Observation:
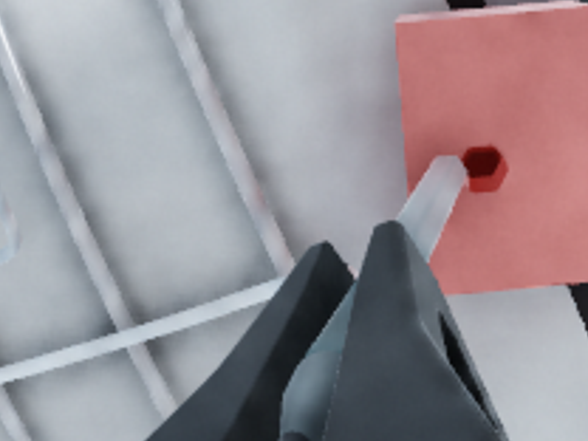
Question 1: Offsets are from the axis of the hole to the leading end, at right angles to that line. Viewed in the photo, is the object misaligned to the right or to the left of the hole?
Left
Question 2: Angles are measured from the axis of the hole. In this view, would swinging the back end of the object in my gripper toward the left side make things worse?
Yes
